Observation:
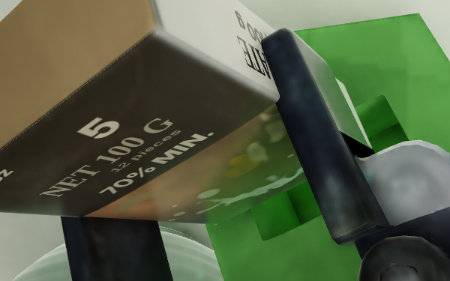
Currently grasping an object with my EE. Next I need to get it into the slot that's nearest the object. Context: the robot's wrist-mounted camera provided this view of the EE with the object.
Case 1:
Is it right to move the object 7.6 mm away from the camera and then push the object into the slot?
No. That move goes the wrong way. Roll the object 3 degrees counterclockwise, as seen from its rear end. Move the object 7.6 mm toward the camera. Then slide it straight in.
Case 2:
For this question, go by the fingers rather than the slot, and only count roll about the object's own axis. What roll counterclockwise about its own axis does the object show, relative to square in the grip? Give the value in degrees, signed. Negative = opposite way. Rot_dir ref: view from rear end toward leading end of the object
-2
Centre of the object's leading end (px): [276, 156]
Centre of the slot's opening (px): [319, 170]
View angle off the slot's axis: 25 degrees
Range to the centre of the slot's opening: 13.2 cm
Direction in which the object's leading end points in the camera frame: [0.52, 0.16, 0.84]
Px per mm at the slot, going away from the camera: 3.2
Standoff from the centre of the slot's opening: 12.3 mm
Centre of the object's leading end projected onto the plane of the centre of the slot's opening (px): [297, 162]
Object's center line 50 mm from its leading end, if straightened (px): [141, 117]
